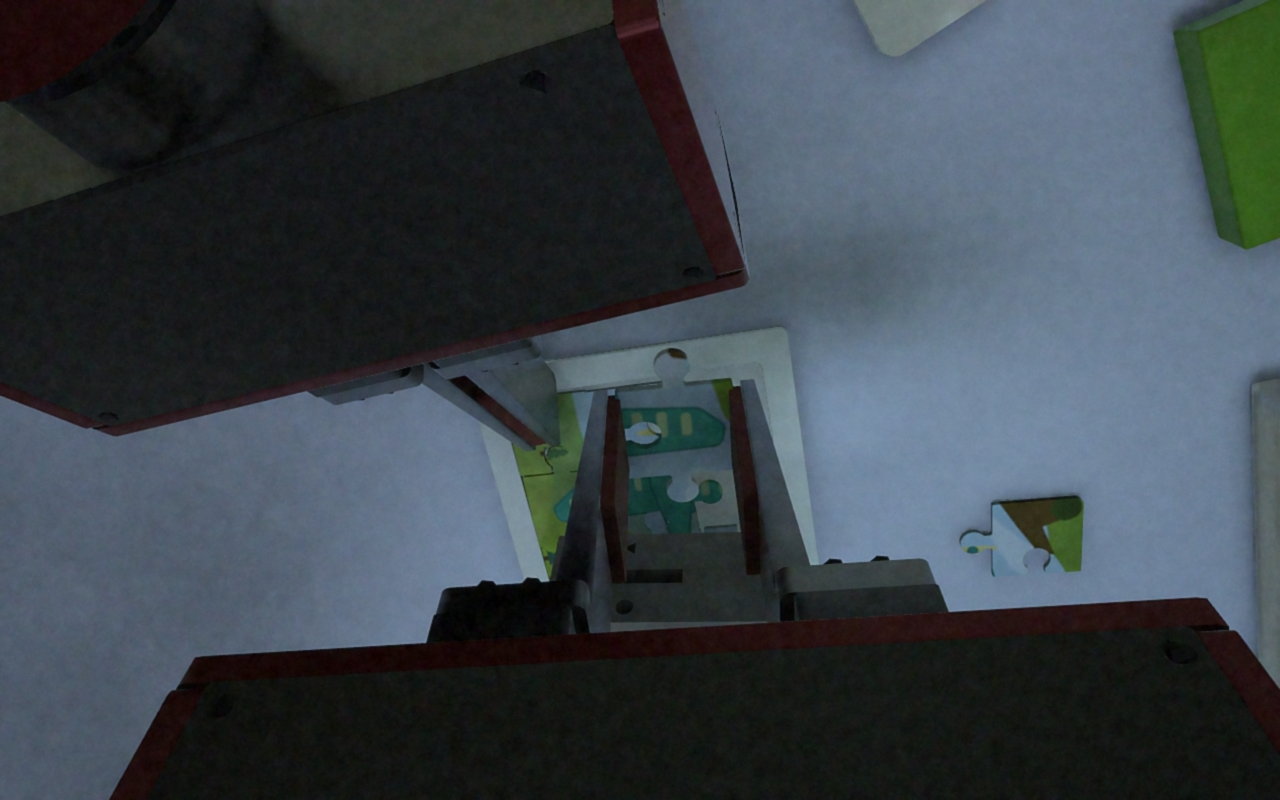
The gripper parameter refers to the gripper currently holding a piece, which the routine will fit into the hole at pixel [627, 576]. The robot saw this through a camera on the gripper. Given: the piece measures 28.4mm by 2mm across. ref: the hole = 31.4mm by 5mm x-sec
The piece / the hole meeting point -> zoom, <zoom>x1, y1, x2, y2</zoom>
<zoom>500, 280, 900, 680</zoom>
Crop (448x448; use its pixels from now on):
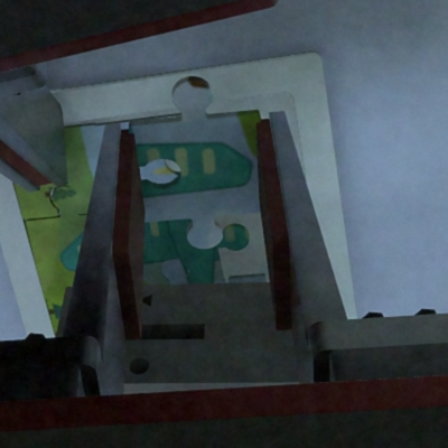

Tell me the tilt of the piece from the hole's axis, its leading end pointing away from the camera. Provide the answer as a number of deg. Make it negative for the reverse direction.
1

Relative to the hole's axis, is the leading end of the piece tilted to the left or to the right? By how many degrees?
1 degree left

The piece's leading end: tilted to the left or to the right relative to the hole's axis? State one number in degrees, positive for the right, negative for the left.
-1

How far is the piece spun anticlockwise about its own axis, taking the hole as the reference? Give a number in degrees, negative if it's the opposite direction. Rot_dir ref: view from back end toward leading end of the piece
6

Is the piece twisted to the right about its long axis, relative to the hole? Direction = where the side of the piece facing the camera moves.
Yes

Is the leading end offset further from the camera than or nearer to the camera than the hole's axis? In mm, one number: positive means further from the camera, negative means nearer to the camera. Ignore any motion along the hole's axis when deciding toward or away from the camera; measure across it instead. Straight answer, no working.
0.6
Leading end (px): (205, 246)
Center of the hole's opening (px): (143, 332)
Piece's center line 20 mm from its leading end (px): (200, 183)
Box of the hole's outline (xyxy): [81, 323, 204, 340]
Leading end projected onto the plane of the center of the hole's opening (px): (214, 318)
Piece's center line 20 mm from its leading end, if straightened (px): (197, 183)
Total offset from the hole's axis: 18.6 mm
